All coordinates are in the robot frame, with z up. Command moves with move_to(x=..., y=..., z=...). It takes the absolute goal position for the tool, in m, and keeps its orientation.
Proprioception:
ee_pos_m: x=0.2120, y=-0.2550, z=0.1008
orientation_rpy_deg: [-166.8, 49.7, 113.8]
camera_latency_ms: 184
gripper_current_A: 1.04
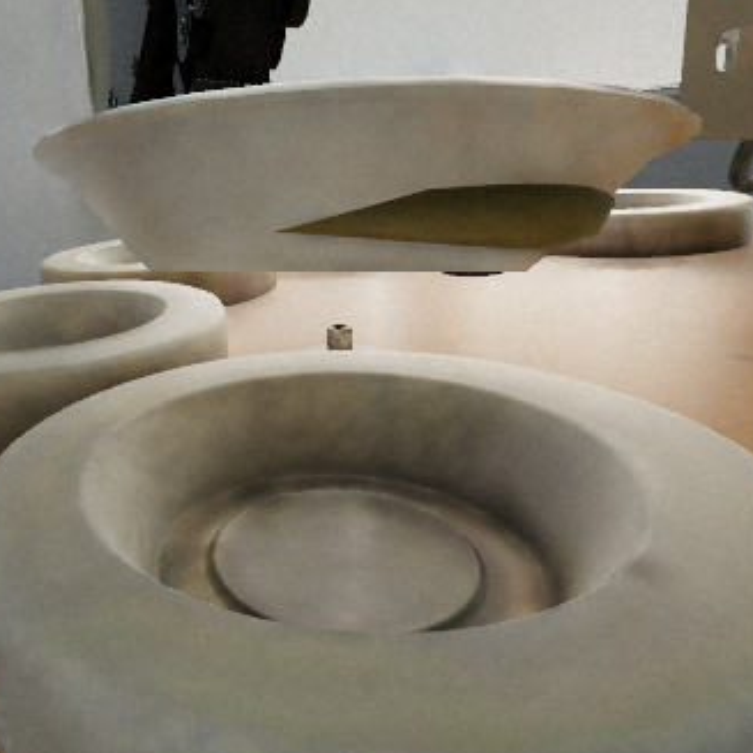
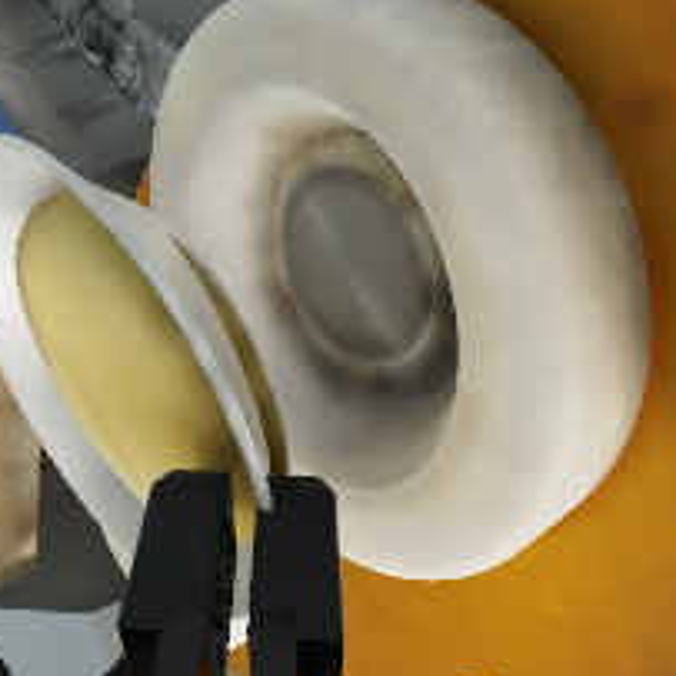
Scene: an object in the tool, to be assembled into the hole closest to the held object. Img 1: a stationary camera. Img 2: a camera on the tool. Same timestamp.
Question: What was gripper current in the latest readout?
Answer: 1.04 A
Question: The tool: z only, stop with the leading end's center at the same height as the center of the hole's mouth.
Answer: move_to(x=0.2120, y=-0.2550, z=0.0743)
